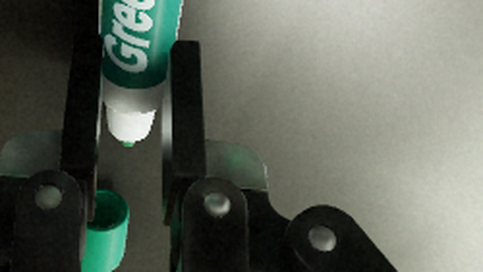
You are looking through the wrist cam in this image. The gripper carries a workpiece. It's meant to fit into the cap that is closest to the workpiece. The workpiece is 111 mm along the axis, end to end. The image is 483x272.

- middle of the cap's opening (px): (101, 209)
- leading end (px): (127, 142)
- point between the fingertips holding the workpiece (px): (134, 63)
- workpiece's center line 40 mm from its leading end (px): (137, 32)
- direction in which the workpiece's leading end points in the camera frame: [-0.05, 0.67, 0.74]
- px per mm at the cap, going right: 3.4
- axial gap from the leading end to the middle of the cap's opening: 27 mm
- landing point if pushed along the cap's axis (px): (121, 202)
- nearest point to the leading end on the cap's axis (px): (105, 149)
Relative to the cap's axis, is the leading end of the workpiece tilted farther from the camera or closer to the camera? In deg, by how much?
farther, 4°
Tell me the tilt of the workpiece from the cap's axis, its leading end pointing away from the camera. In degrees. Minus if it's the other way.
4
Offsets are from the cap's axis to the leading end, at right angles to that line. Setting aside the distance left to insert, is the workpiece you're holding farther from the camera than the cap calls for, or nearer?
Farther
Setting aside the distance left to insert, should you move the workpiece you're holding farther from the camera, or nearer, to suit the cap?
Nearer
